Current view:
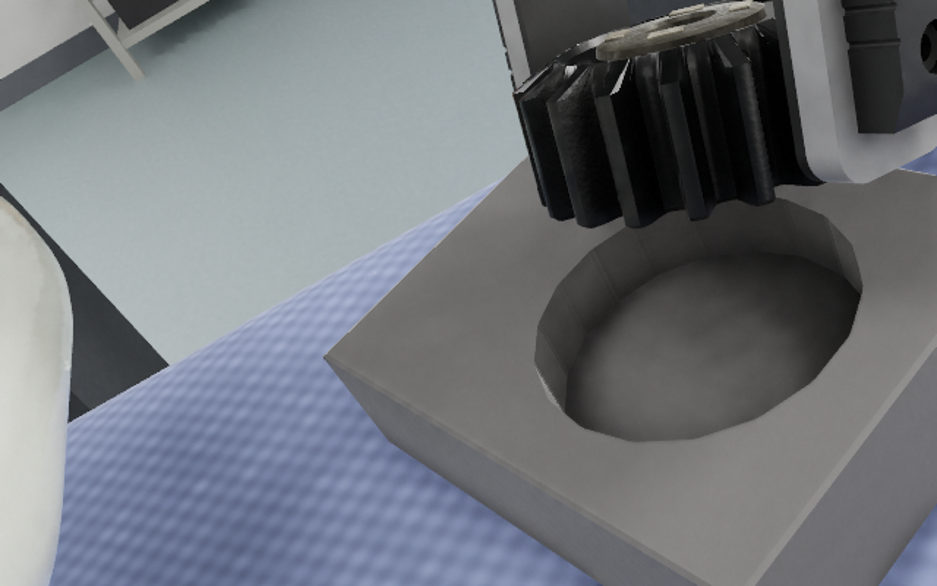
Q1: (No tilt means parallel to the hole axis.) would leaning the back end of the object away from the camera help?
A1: no

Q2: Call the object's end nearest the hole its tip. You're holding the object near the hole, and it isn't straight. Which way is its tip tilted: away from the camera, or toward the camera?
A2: toward

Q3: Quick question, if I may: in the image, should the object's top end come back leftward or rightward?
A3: It should come back 9.4° leftward.

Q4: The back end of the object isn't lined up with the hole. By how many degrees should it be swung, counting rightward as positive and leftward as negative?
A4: -9.4°

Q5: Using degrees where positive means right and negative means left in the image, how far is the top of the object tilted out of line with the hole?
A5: 9.4°

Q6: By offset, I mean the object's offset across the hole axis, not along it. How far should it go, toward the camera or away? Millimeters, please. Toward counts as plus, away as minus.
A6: +8 mm

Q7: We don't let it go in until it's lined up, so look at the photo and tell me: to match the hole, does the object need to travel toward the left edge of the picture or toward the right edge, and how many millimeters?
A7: Toward the left edge, 11 mm
